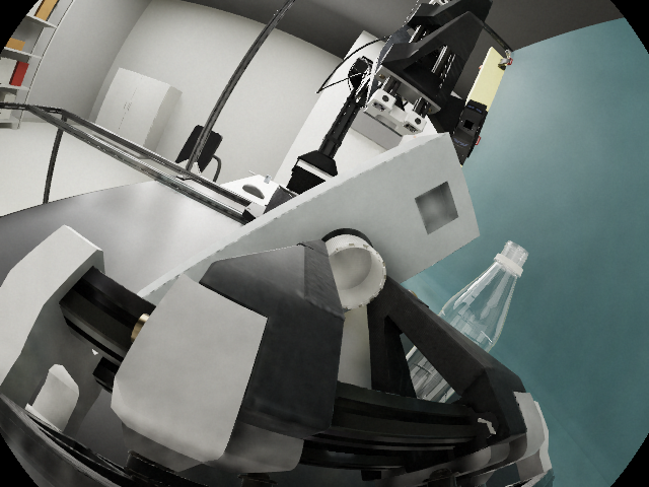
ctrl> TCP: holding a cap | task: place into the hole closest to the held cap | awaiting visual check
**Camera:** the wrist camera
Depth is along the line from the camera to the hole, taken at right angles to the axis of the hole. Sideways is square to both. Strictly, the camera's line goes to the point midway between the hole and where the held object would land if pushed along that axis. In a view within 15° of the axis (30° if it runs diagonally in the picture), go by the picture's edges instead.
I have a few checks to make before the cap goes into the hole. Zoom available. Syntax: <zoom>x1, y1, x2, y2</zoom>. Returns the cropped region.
<zoom>290, 200, 400, 310</zoom>
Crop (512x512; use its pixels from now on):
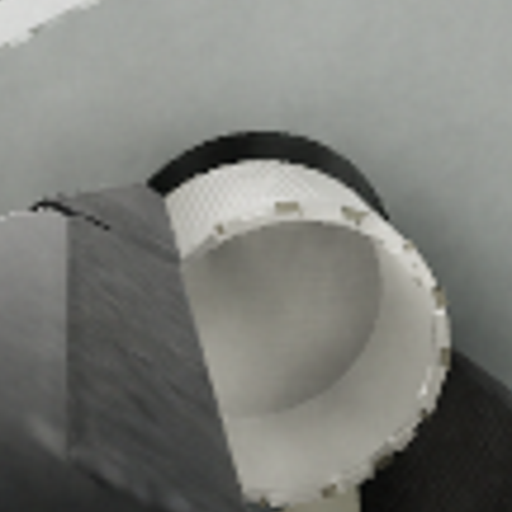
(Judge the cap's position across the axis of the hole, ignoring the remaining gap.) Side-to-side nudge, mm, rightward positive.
1.3 mm
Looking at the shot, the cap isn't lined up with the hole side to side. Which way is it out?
Left
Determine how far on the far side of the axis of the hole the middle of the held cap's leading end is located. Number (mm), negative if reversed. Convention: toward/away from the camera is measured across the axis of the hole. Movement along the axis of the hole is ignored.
1.0
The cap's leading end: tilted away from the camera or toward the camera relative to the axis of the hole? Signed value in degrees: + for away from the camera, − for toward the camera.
0
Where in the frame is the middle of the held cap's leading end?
(252, 293)
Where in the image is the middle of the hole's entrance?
(254, 271)
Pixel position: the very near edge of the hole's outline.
(189, 149)
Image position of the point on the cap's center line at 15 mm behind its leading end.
(285, 350)
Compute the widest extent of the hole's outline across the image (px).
289 px
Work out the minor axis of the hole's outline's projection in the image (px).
262 px
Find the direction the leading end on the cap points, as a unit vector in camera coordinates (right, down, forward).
[-0.13, -0.29, 0.95]
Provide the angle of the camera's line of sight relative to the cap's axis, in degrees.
24°
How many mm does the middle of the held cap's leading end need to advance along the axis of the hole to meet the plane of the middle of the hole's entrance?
2.6 mm
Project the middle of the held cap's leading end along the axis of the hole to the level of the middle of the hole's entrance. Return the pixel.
(248, 284)
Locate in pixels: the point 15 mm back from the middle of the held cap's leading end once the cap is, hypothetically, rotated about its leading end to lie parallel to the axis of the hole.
(283, 352)
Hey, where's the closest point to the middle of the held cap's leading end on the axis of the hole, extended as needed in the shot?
(259, 279)
